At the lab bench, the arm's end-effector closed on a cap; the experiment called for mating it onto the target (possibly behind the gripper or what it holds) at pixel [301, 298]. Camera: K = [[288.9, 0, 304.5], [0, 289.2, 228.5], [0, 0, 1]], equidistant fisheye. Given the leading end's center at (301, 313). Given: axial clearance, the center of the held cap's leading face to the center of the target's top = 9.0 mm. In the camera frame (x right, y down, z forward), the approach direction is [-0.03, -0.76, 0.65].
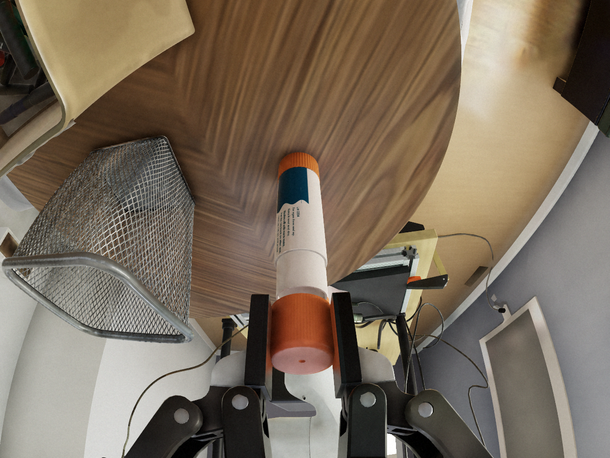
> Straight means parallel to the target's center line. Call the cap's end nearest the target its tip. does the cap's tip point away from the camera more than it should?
yes
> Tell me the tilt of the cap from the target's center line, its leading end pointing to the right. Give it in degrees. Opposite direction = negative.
0
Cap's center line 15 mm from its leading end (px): (301, 341)
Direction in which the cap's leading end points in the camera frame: [-0.02, -0.58, 0.81]
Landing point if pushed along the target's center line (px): (300, 295)
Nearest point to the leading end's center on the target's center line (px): (302, 316)
